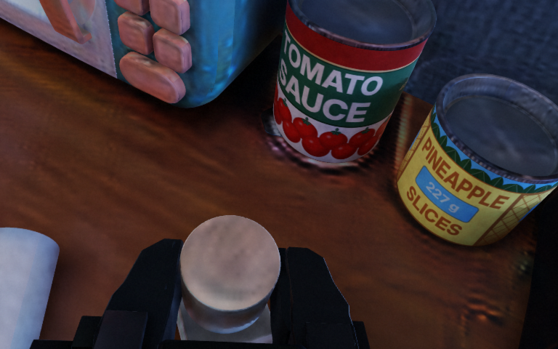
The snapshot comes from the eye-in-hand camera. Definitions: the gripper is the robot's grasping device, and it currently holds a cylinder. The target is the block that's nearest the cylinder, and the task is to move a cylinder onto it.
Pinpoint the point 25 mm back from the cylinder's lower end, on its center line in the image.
(230, 265)
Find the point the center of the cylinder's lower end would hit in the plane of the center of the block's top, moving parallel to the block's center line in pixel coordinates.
(224, 301)
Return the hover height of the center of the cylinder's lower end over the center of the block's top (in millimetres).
10.8 mm
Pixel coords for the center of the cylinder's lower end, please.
(225, 289)
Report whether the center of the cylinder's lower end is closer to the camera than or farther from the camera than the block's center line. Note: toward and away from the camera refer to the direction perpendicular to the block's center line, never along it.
farther
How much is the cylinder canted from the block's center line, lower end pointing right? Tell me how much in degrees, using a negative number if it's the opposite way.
-1
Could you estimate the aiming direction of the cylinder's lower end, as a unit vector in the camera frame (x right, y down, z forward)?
[-0.15, 0.50, 0.85]
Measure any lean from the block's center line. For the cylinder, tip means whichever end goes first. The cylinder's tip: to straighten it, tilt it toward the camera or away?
Toward, by 5°.
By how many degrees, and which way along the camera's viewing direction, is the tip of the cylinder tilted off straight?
5° away from the camera
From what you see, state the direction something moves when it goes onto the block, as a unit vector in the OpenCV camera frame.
[-0.13, 0.59, 0.80]
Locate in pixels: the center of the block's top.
(224, 306)
